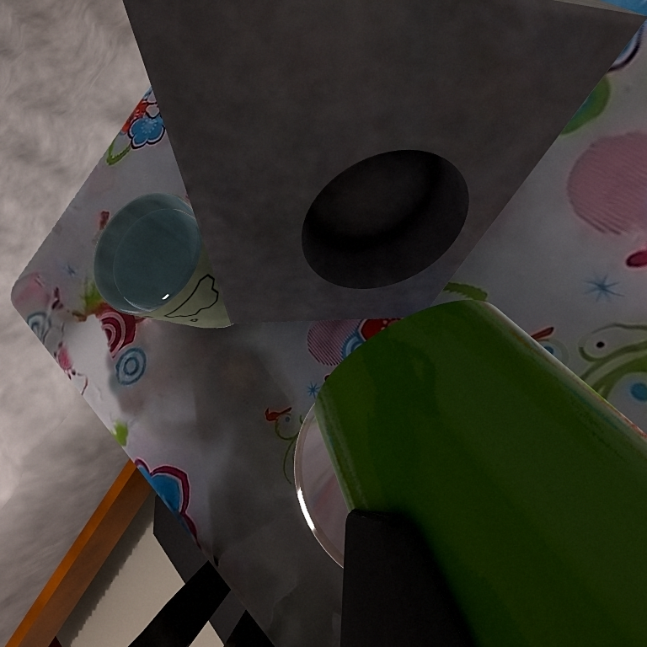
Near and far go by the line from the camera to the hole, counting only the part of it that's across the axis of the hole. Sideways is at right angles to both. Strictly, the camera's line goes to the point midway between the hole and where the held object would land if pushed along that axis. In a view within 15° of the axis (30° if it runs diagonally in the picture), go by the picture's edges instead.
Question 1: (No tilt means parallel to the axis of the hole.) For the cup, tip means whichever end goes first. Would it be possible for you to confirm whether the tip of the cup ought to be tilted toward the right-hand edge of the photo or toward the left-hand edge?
It ought to be tilted toward the right-hand edge.
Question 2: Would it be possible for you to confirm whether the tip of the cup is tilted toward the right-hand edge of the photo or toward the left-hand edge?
It is tilted toward the left-hand edge.
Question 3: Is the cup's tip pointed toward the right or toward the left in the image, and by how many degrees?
Toward the left, 17°
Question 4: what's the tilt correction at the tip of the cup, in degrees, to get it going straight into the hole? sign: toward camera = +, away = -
+7°
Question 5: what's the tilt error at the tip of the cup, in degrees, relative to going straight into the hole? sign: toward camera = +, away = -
-7°
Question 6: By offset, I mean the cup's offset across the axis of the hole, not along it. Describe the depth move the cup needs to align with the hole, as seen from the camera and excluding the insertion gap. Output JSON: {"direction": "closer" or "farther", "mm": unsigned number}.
{"direction": "closer", "mm": 5.9}
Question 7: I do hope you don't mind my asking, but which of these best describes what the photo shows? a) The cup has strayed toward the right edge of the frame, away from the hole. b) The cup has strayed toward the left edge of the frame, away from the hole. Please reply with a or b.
b
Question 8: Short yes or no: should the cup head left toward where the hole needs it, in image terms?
No
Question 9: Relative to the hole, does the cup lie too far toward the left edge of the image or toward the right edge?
It lies too far toward the left edge.
